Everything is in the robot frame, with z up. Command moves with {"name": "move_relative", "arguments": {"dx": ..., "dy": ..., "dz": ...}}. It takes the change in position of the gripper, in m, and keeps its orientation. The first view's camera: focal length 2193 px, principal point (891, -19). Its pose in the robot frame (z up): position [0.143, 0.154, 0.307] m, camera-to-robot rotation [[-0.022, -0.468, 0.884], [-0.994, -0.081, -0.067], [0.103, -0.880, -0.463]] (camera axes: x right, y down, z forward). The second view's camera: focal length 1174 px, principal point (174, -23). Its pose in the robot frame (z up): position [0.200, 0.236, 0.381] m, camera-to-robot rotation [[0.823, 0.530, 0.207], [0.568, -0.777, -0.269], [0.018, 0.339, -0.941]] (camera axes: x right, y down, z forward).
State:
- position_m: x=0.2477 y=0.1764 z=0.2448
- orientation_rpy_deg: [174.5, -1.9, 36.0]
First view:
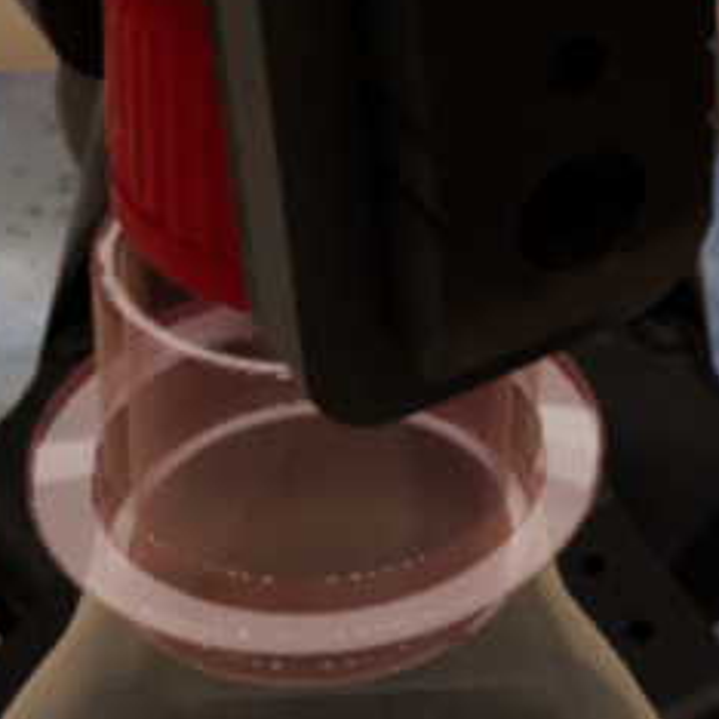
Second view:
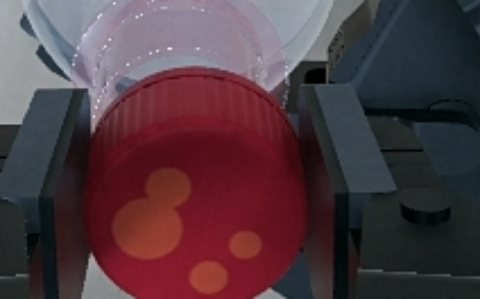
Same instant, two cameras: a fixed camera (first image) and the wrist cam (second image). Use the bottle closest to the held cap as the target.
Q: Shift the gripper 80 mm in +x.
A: {"name": "move_relative", "arguments": {"dx": 0.0800, "dy": 0.0000, "dz": 0.0000}}

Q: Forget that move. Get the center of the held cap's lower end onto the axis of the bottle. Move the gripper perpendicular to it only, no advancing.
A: {"name": "move_relative", "arguments": {"dx": -0.0040, "dy": 0.0024, "dz": 0.0000}}
